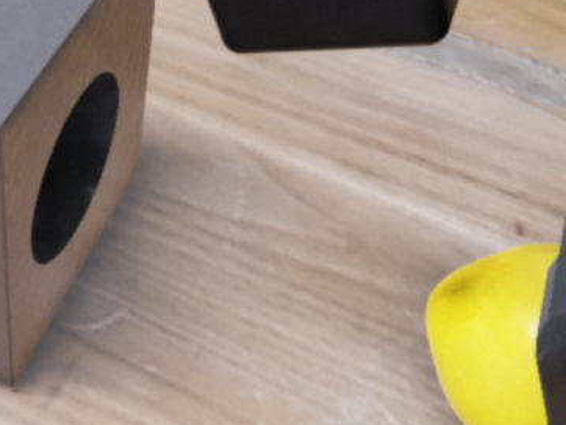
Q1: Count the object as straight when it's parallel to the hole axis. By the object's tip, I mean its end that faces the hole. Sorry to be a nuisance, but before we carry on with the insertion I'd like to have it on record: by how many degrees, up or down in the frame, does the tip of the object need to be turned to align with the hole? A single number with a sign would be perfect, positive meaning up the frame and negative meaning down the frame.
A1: -7.1°

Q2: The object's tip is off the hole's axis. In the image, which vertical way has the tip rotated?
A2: Up

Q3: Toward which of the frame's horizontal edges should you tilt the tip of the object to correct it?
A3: Toward the bottom edge

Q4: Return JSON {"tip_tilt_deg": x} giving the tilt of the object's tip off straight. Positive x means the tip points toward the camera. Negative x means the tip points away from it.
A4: {"tip_tilt_deg": 8.2}

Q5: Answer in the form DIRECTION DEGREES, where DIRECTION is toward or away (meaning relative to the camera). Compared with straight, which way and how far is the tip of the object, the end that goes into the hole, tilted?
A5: toward 8.2

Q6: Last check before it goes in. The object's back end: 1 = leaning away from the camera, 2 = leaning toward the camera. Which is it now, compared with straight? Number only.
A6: 1

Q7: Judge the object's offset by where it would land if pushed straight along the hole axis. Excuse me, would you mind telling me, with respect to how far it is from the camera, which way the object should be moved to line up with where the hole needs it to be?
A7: Nearer the camera

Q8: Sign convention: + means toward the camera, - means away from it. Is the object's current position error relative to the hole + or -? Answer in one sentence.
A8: The error is -.

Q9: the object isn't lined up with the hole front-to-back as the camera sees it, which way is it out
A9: back, away from the camera
